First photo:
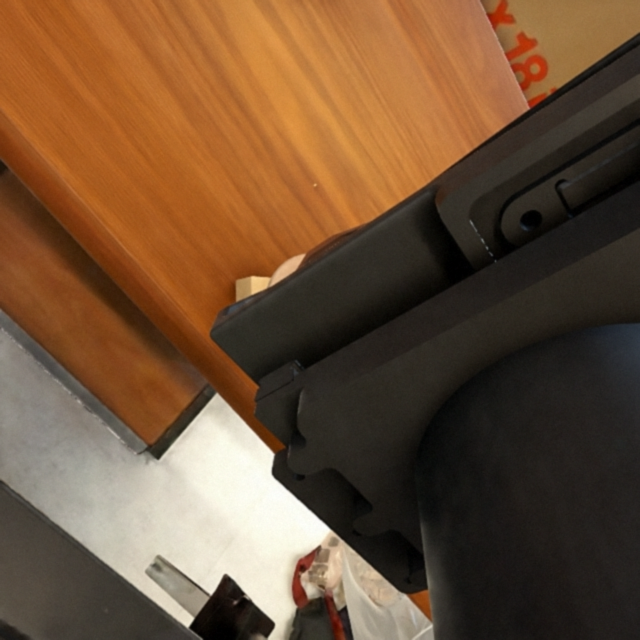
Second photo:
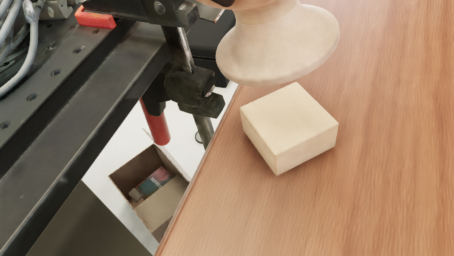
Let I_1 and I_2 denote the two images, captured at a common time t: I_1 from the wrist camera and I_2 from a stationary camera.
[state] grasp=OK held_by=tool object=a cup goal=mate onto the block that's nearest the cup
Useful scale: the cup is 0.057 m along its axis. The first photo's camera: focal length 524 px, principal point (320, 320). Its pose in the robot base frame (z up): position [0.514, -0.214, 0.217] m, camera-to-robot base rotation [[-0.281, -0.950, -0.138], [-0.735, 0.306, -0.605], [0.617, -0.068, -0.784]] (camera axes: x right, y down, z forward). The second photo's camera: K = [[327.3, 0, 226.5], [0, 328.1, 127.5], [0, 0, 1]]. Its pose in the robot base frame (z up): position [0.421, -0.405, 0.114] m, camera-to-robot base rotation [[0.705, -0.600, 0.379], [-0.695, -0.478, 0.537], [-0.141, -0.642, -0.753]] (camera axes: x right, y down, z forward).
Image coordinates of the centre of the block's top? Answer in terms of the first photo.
(279, 308)
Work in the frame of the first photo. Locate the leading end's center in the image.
(309, 304)
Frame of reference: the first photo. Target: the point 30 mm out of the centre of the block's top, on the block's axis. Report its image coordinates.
(319, 302)
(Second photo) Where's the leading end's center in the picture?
(275, 47)
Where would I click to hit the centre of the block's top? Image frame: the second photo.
(286, 114)
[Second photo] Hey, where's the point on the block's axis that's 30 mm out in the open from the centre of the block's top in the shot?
(286, 53)
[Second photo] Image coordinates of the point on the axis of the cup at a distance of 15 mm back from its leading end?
(265, 7)
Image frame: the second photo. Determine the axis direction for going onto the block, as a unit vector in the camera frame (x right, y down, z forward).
[0.14, 0.64, 0.75]
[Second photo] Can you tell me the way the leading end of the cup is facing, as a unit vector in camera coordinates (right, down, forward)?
[0.32, 0.66, 0.68]
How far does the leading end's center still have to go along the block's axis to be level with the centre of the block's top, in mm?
29.7 mm
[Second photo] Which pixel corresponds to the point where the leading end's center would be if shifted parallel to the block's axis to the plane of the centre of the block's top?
(278, 107)
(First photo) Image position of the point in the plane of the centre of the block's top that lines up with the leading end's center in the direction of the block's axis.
(269, 310)
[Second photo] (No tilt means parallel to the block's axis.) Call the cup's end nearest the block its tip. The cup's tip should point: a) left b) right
a
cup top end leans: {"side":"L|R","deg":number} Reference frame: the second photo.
{"side":"L","deg":11}
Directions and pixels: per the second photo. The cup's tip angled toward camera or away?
toward
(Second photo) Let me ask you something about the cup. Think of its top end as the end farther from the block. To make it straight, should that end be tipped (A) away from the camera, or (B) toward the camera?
B
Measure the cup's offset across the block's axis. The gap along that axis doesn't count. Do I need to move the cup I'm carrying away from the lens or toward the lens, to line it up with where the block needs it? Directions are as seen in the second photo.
I need to move it toward the lens.
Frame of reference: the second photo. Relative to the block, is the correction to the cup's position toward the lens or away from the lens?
Toward the lens
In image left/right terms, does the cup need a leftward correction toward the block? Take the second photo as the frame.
No
